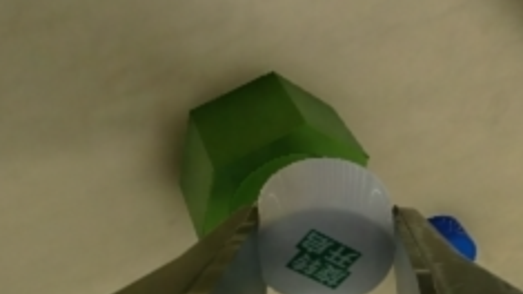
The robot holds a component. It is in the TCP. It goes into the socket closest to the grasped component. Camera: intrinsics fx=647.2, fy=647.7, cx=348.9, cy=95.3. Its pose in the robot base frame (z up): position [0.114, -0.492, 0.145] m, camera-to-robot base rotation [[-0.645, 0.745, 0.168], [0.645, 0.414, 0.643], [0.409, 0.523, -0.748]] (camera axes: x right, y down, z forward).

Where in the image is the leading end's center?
(324, 208)

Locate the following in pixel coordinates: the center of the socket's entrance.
(287, 201)

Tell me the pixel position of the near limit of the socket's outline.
(265, 163)

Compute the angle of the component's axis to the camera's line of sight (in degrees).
43°

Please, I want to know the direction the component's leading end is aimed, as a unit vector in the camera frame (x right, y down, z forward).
[-0.02, -0.55, 0.84]

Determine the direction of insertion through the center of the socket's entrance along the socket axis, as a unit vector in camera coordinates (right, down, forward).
[-0.41, -0.52, 0.75]

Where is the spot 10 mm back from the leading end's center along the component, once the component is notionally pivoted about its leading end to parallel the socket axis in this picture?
(342, 239)

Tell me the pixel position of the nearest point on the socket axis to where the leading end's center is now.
(317, 258)

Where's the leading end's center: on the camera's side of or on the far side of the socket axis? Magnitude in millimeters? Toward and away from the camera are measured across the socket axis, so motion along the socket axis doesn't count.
Camera's side, 14.3 mm

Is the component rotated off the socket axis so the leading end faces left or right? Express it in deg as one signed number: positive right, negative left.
21

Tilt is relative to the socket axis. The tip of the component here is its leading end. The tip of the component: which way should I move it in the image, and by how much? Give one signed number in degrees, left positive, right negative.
21°

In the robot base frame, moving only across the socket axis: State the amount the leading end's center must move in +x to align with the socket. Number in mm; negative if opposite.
12.6

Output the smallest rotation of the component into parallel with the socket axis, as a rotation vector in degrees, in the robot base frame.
[-17, -15, 0]

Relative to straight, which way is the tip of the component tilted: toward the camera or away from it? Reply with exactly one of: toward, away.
away

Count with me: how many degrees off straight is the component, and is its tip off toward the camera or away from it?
9 degrees, away from the camera.

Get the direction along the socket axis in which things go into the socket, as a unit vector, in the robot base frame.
[0.00, 0.00, -1.00]

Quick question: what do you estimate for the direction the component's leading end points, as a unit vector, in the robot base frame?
[-0.25, 0.30, -0.92]
